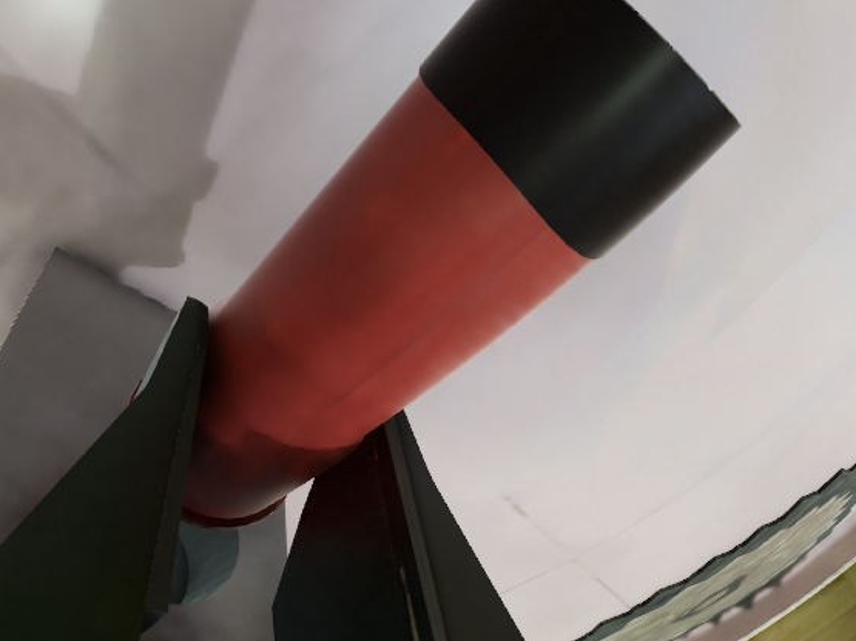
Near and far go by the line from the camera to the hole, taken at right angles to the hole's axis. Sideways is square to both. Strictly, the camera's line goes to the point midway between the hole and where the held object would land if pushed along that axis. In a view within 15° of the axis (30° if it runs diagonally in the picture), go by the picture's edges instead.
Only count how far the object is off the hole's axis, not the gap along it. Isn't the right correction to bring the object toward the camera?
Yes
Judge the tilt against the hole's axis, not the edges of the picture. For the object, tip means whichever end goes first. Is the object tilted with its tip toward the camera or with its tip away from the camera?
It's tilted 17° with its tip away from the camera.
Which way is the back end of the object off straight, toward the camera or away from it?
Toward the camera, by 17°.
